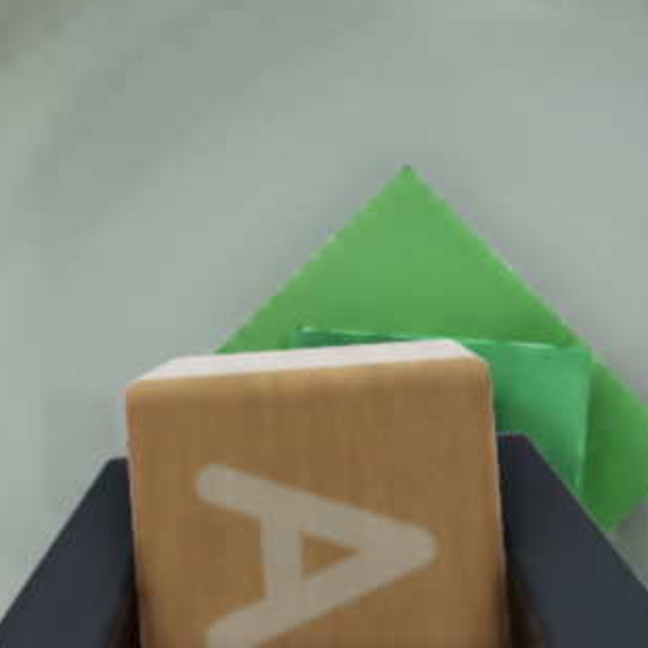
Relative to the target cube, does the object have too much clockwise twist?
No.
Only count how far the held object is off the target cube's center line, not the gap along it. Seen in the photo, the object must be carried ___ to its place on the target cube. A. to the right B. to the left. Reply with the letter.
A
